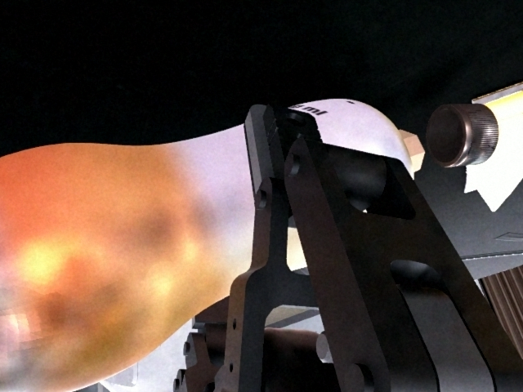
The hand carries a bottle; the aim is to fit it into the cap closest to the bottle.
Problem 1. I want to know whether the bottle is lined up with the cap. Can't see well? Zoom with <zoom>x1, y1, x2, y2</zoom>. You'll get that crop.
<zoom>370, 60, 520, 210</zoom>
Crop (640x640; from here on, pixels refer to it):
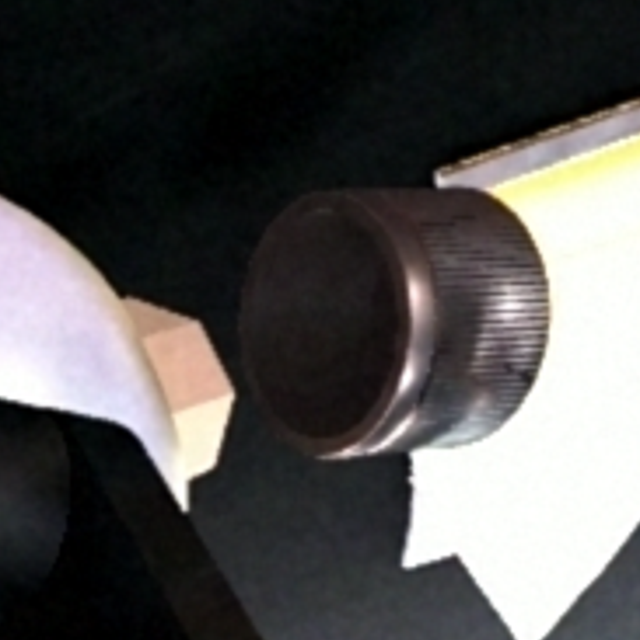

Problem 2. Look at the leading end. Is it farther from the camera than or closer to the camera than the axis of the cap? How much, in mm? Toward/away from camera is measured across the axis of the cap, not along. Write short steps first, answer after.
Leading end at x=140, y=397, cap at x=319, y=325
Gap along the axis ≈ 11.2 mm
Pushed straight in, it lands at x=220, y=393
Its miss has a component of 100.1 px farther from the camera
Scale that way ≈ 5.1 px/mm
Offset = 100.1 / 5.1 = 19.6 mm
Answer: 19.6 mm farther

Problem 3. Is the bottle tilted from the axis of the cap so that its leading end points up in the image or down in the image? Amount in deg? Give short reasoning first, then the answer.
Leading end at x=140, y=397
10 mm back along its center line: x=95, y=412
If it were straight, that would be at x=68, y=401
The difference has a component of 11.2 px down in the image
At about 8.16 px/mm, that's 11.2 / 8.16 = 1.4 mm
Its back end leans asin(1.4 / 10) = 8° that way, so its leading end points up in the image
Answer: 8° up

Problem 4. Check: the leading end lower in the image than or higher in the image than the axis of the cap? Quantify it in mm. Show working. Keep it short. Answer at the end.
Leading end at x=140, y=397, cap at x=319, y=325
Gap along the axis ≈ 11.2 mm
Pushed straight in, it lands at x=220, y=393
Its miss has a component of 63.4 px down in the image
Scale that way ≈ 8.28 px/mm
Offset = 63.4 / 8.28 = 7.7 mm
Answer: 7.7 mm lower

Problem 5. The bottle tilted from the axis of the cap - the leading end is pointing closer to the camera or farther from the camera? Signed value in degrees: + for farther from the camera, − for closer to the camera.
26

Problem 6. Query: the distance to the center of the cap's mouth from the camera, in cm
23.9 cm

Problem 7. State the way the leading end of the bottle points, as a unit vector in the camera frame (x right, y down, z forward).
[0.75, -0.23, 0.62]

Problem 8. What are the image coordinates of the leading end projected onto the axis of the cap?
x=234, y=328
